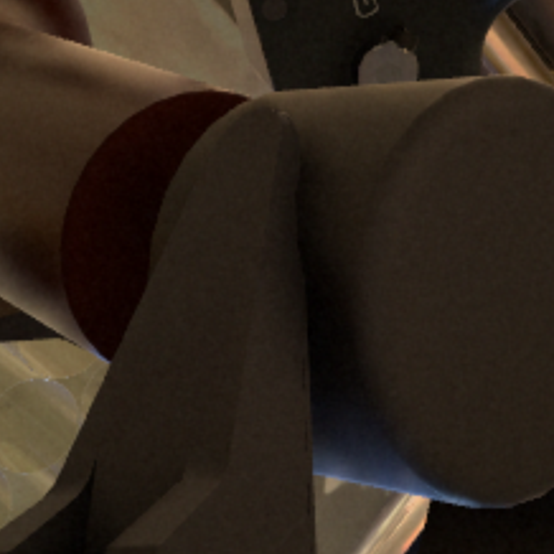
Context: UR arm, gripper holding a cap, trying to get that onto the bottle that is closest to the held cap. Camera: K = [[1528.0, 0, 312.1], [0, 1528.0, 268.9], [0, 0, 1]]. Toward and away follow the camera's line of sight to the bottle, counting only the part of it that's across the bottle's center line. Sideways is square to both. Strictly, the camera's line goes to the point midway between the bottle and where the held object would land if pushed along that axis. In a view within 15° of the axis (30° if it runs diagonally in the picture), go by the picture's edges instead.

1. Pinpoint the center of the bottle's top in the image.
(207, 243)
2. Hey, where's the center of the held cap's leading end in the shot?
(301, 278)
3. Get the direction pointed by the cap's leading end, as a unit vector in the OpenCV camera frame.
[-0.66, -0.04, 0.75]
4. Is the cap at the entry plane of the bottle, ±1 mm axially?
No
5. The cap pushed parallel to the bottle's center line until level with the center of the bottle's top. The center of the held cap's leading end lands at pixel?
(209, 237)
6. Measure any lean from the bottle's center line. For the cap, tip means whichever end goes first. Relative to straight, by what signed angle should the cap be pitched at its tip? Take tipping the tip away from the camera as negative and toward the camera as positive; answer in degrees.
-6°
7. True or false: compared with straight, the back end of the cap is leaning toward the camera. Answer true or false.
false
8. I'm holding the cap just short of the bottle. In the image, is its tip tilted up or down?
Down
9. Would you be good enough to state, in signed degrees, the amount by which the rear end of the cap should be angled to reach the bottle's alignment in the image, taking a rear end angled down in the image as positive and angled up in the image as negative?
+13°
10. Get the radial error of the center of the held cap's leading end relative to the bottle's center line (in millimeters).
0.6 mm
